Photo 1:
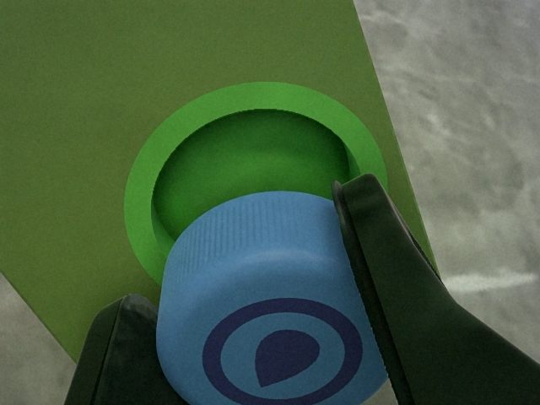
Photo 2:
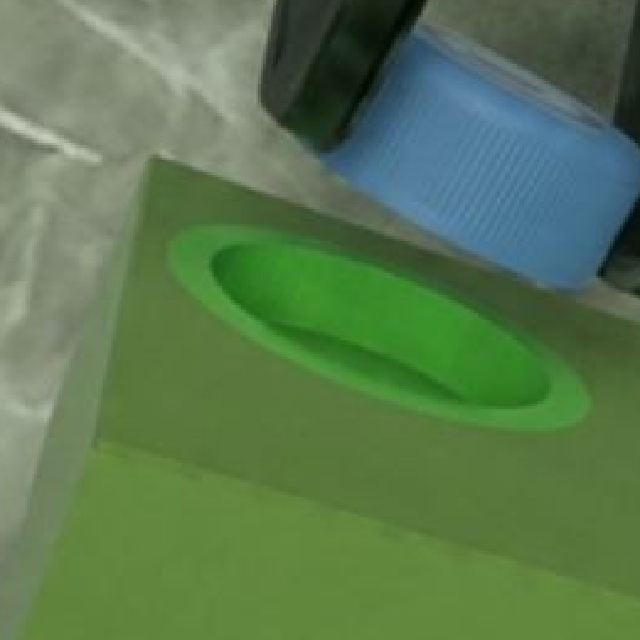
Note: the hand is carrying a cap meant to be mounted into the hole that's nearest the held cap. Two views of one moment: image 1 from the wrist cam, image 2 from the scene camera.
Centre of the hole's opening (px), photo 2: (384, 322)
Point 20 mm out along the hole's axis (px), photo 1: (281, 285)
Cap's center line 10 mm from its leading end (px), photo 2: (490, 112)
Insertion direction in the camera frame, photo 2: [-0.40, 0.90, 0.19]
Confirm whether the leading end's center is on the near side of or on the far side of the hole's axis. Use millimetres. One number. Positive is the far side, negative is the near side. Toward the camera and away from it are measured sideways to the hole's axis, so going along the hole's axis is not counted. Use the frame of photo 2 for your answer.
6.5
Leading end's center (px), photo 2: (440, 201)
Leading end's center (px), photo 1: (276, 285)
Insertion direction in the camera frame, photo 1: [-0.16, -0.47, 0.87]
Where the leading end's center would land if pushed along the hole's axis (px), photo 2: (397, 306)
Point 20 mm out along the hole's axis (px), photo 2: (463, 129)
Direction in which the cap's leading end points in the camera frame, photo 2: [-0.50, 0.86, 0.12]
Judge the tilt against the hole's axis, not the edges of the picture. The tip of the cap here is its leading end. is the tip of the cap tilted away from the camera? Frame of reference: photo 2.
no
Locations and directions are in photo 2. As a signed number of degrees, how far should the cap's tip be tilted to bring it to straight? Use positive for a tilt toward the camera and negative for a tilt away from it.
-3°
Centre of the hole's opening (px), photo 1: (260, 210)
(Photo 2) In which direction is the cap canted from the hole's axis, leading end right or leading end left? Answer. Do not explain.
Left
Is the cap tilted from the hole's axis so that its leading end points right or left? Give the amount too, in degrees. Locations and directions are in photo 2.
Left, 7 deg
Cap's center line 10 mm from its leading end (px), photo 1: (280, 335)
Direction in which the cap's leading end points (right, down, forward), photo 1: [-0.05, -0.54, 0.84]
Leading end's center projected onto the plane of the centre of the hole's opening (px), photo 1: (264, 244)
